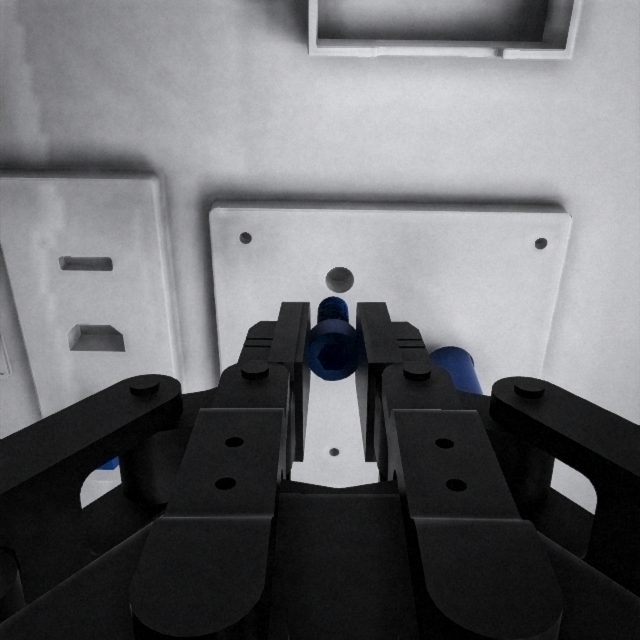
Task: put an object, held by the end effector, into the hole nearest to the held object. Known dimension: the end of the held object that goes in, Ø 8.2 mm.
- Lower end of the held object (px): (332, 310)
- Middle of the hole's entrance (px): (339, 280)
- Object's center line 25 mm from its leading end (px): (333, 351)
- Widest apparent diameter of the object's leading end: 31 px
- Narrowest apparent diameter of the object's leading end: 28 px
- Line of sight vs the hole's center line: 25°
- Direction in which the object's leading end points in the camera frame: [0.01, -0.40, 0.92]
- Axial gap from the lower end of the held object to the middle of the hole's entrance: 30.0 mm
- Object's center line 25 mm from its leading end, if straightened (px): (333, 358)
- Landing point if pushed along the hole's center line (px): (332, 265)
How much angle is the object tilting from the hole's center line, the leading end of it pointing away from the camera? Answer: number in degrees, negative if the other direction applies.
5
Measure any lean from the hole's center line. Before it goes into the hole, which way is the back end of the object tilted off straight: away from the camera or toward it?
The back end is tilted 5° toward the camera.
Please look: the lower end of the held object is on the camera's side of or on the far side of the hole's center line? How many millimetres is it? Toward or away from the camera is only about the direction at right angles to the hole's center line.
Camera's side, 5.0 mm
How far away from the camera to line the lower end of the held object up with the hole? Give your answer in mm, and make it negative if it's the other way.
5.0
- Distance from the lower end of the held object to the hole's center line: 5.4 mm
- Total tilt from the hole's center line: 5°
